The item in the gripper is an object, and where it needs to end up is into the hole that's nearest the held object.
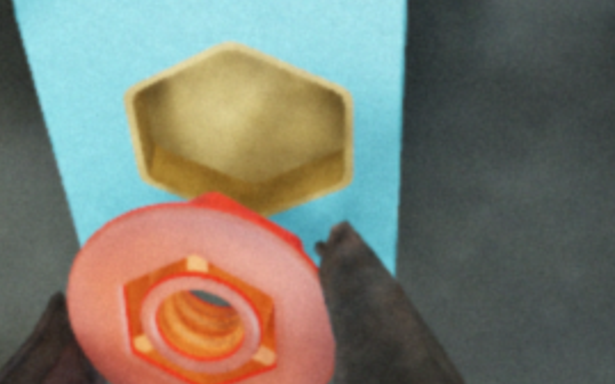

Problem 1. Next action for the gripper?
Tilt the object's rear end 7° right and 13° away from the camera, pivoting on its leading end. Move the object 9.4 mm toward the camera. Then guide it straight in.
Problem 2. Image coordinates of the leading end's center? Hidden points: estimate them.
[219, 271]
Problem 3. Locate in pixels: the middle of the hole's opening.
[240, 139]
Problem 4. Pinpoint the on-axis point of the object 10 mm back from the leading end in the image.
[203, 316]
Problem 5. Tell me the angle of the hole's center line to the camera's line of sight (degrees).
44°
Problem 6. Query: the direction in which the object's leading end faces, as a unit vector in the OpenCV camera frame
[0.22, -0.50, 0.84]
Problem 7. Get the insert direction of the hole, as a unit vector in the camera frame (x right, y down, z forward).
[0.12, -0.70, 0.71]
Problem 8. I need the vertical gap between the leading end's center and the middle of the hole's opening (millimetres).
17.5 mm
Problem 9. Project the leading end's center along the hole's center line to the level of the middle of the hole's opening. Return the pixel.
[232, 183]
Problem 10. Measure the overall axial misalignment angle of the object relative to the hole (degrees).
15°
